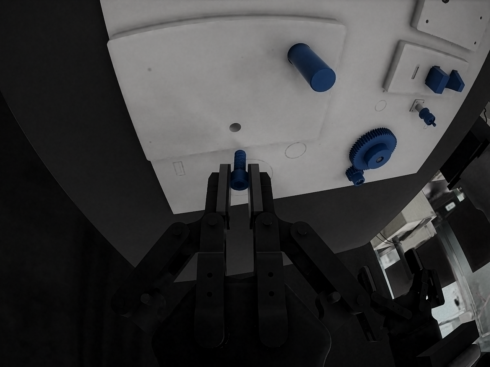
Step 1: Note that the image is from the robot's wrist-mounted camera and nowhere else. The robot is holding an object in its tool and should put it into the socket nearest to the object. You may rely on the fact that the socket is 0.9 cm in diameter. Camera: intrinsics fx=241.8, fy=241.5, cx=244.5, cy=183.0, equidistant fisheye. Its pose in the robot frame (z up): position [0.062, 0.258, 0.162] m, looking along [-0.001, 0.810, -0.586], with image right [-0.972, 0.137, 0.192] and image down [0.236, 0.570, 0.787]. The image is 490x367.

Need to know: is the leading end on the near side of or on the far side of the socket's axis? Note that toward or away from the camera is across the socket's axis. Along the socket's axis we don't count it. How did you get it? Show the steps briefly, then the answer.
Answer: Leading end at x=240, y=153, socket at x=235, y=127
Gap along the axis ≈ 24.4 mm
Pushed straight in, it lands at x=234, y=131
Its miss has a component of 3.9 px to the far side
Scale that way ≈ 0.96 px/mm
Offset = 3.9 / 0.96 = 4.1 mm
Answer: Far side
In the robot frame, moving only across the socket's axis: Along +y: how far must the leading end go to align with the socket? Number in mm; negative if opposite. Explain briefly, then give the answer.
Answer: Move right ≈ 1.1 mm, along [-1.00, -0.02, 0.00]
Move to the far side ≈ -4.1 mm, along [-0.02, 1.00, 0.00]
y: 1.1 × -0.02 + -4.1 × 1.0 = -4.1 mm
Answer: -4.1
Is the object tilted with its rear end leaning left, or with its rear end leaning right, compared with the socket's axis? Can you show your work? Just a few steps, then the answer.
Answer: Leading end at x=240, y=153
20 mm back along its center line: x=239, y=175
If it were straight, that would be at x=245, y=175
The difference has a component of 6.0 px left
At about 1.52 px/mm, that's 6.0 / 1.52 = 3.9 mm
Its rear end leans asin(3.9 / 20) = 11° that way, so its leading end points right
Answer: Left
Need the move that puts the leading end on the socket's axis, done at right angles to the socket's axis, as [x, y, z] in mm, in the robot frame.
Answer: [-1.0, -4.1, 0.0]
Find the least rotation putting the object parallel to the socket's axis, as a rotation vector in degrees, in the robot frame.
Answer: [-3, -11, 0]
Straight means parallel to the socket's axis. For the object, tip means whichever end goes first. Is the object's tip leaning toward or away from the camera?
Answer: It's leaning away from the camera.
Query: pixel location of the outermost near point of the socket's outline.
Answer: x=234, y=123
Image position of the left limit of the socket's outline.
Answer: x=229, y=129
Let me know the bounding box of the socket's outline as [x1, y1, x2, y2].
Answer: [229, 123, 240, 132]
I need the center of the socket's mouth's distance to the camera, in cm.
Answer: 18.7 cm
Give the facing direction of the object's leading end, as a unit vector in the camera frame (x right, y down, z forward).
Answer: [0.01, -0.78, 0.62]
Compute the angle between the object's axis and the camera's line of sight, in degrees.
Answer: 45 degrees
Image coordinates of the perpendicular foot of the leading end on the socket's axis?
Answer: x=240, y=149
